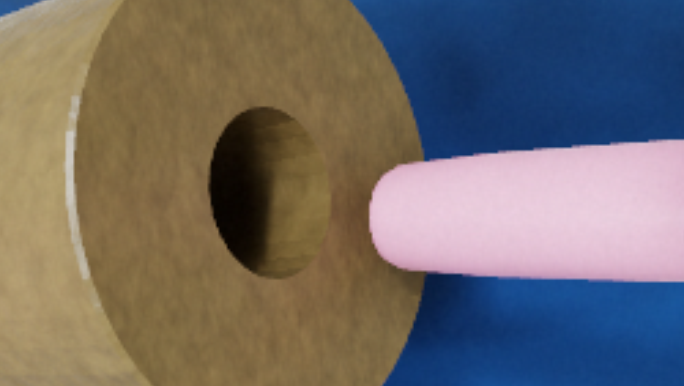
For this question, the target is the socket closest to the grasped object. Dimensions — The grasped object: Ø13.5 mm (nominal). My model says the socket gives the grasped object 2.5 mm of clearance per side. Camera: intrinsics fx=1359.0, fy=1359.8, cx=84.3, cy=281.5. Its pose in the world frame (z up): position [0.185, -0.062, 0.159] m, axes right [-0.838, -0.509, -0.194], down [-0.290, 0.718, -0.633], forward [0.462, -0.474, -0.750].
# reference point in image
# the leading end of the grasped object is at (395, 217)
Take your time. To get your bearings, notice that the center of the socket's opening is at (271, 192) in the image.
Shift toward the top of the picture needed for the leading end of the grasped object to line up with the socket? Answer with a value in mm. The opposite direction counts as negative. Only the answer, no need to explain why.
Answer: 4.6
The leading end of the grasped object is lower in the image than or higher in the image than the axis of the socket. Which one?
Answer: lower
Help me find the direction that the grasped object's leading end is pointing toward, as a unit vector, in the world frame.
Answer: [0.92, 0.01, -0.39]
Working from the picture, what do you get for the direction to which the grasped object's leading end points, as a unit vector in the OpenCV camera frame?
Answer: [-0.70, -0.02, 0.71]
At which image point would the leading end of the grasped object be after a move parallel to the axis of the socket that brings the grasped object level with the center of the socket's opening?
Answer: (370, 220)
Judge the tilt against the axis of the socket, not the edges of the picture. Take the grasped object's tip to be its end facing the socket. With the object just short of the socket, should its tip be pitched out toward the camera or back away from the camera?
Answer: Back away from the camera
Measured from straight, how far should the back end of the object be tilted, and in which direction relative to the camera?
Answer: 5°, toward the camera
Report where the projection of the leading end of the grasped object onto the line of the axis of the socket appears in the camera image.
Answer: (297, 188)
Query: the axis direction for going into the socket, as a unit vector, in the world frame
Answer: [0.86, -0.01, -0.51]
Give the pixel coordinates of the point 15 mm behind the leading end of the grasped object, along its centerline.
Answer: (520, 214)
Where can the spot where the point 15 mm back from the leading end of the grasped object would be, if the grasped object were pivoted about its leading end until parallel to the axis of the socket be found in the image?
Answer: (511, 201)
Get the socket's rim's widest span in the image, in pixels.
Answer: 174
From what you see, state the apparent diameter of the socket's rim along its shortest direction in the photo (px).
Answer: 120
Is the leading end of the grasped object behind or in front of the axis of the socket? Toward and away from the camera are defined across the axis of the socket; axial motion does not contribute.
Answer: behind
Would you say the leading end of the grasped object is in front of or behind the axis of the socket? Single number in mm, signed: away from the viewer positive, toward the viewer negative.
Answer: 15.5
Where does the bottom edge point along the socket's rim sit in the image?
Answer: (284, 278)
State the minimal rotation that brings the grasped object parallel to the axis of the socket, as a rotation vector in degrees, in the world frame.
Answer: [0, 8, -1]
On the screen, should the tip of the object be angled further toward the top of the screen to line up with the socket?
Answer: No
